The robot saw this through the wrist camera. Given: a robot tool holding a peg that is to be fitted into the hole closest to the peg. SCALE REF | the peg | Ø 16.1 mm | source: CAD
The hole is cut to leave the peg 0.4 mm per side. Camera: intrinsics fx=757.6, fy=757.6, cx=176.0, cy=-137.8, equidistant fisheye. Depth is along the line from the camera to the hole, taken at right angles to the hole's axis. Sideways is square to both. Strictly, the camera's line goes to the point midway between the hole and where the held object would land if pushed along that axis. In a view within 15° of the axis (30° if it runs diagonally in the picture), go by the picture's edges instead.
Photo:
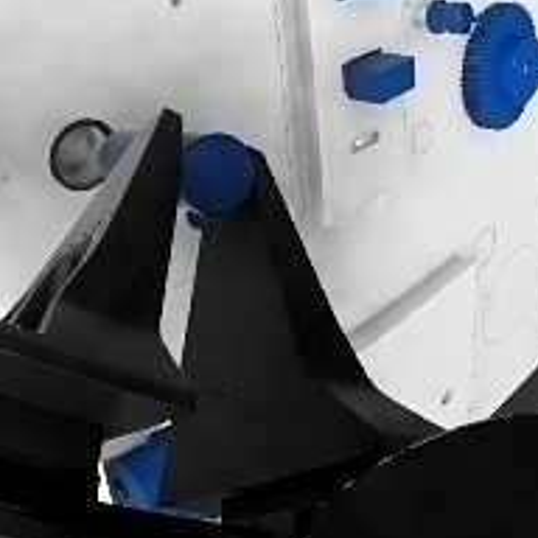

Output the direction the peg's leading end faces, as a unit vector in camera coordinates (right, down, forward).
[-0.39, 0.29, 0.87]
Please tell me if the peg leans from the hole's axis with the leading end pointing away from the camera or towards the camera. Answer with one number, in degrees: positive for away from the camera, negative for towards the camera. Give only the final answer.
17.3
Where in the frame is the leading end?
(129, 159)
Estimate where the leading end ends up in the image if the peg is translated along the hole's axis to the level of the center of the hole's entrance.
(77, 134)
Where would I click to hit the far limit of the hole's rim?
(106, 166)
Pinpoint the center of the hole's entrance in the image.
(83, 155)
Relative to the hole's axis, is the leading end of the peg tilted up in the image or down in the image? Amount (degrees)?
down, 4.6°
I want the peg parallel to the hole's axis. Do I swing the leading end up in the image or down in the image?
up
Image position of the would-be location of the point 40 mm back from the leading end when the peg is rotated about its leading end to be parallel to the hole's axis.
(235, 205)
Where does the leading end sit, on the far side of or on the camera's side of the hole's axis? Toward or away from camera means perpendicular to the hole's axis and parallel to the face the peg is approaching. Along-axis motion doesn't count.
camera's side
